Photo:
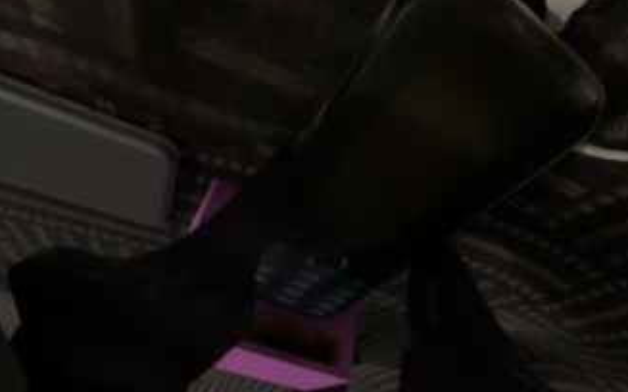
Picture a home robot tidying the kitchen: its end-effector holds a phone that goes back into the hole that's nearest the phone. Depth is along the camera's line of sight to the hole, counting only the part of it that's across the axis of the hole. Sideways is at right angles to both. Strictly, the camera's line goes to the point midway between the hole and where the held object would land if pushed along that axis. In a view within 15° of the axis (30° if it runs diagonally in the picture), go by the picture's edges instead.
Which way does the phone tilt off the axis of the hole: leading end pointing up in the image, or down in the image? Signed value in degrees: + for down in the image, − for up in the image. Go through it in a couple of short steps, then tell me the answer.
Leading end at (276, 296)
50 mm back along its center line: (331, 240)
If it were straight, that would be at (332, 256)
The difference has a component of 14.9 px up in the image
At about 2.7 px/mm, that's 14.9 / 2.7 = 5.5 mm
Its tail end leans asin(5.5 / 50) = 6° that way, so its leading end points down in the image
Answer: 6
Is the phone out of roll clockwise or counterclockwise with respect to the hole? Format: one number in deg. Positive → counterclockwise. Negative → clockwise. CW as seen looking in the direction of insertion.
-1
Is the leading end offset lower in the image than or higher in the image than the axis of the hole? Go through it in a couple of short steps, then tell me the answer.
Leading end at (276, 296), hole at (281, 334)
Gap along the axis ≈ 3.7 mm
Pushed straight in, it lands at (273, 298)
Its miss has a component of 35.1 px up in the image
Scale that way ≈ 2.13 px/mm
Offset = 35.1 / 2.13 = 16.5 mm
Answer: Higher
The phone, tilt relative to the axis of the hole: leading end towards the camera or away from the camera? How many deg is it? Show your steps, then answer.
Leading end at (276, 296)
50 mm back along its center line: (331, 240)
If it were straight, that would be at (332, 256)
The difference has a component of 8.1 px away from the camera
At about 2.07 px/mm, that's 8.1 / 2.07 = 3.9 mm
Its tail end leans asin(3.9 / 50) = 4° that way, so its leading end points towards the camera
Answer: 4° towards
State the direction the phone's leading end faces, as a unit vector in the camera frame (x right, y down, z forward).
[-0.52, 0.50, 0.69]
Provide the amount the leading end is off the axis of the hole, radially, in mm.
17.4
